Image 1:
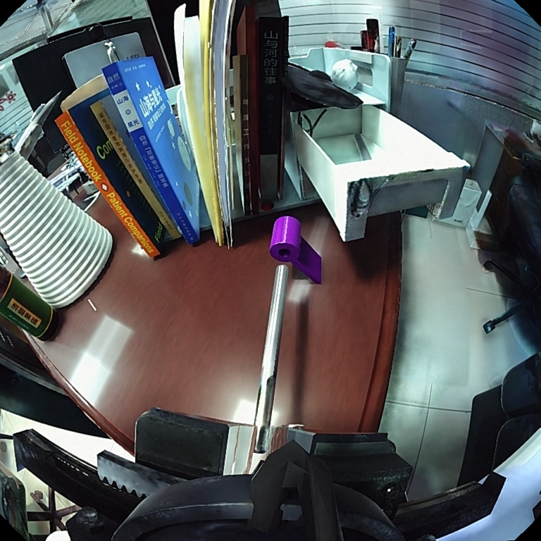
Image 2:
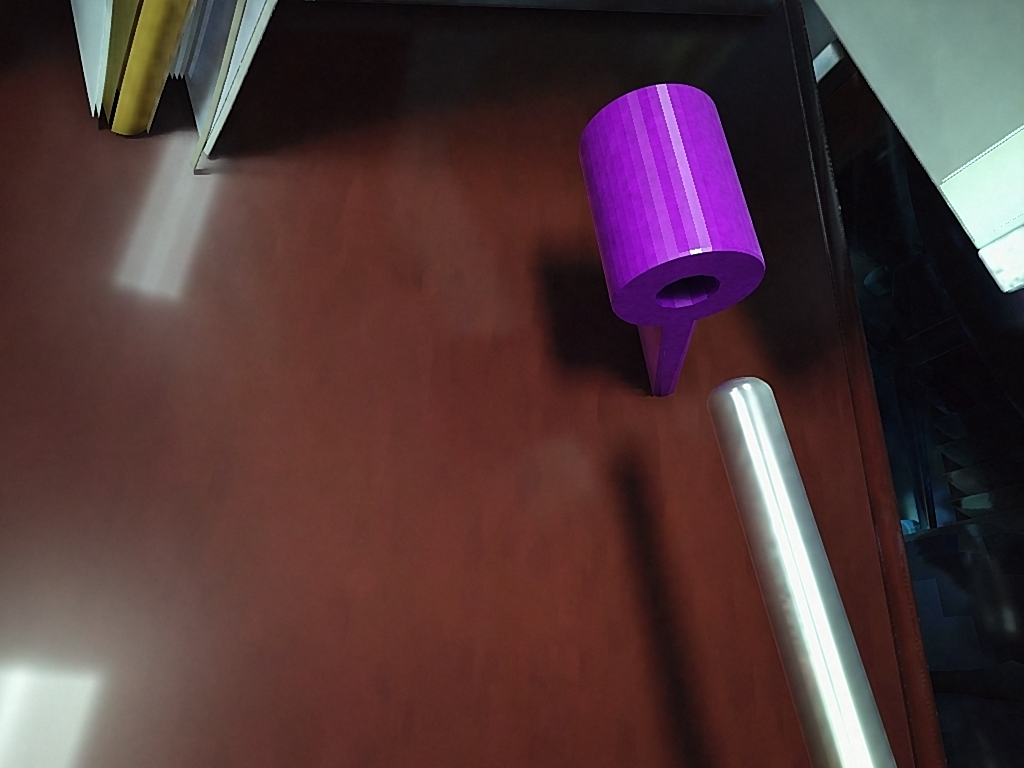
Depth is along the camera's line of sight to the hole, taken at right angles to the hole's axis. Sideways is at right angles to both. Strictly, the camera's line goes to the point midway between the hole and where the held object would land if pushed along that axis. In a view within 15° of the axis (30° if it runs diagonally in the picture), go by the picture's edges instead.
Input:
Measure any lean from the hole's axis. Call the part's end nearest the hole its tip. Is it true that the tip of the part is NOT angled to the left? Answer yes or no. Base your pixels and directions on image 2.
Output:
no
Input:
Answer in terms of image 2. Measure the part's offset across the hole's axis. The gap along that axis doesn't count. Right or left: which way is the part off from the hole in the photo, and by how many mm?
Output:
Right, 3.4 mm
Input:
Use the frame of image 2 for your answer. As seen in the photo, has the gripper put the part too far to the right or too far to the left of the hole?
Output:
It has put it too far to the right.
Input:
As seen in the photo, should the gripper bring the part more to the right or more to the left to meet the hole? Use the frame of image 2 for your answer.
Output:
It should bring it more to the left.
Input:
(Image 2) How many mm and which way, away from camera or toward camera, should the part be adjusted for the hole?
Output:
2.2 mm away from the camera.
